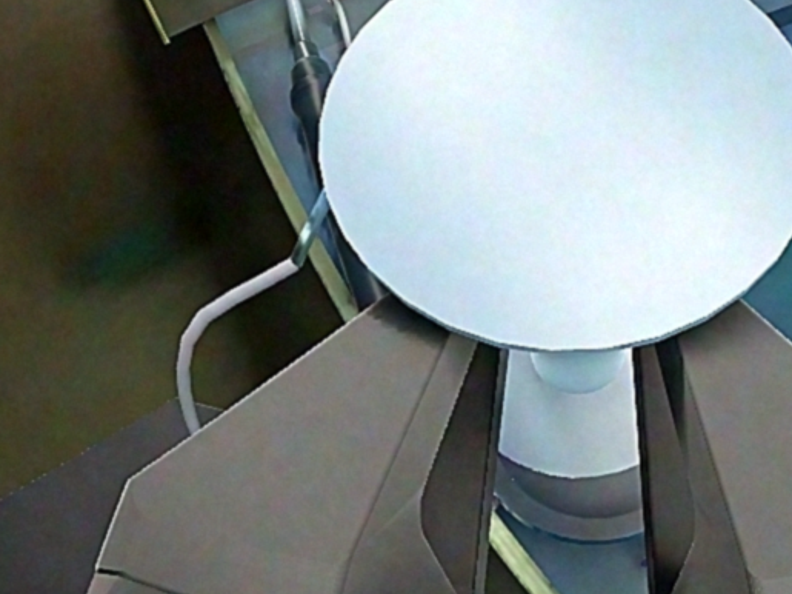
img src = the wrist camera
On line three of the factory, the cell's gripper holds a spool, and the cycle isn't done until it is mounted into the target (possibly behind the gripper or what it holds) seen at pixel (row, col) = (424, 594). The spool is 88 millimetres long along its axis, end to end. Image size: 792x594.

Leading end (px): (578, 352)
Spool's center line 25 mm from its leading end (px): (577, 312)
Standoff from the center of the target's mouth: 79 mm
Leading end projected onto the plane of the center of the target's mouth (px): (577, 442)
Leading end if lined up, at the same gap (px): (602, 325)

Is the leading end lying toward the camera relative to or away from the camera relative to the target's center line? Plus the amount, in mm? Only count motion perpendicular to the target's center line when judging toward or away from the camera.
7 mm toward

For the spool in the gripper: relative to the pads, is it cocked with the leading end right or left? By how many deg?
0°

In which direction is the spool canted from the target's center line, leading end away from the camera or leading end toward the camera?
Away

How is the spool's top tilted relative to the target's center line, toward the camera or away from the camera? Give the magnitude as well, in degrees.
5° toward

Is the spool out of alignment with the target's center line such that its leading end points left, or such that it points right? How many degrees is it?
0°

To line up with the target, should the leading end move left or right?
Right

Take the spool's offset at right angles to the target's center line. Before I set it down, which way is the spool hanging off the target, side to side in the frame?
Left
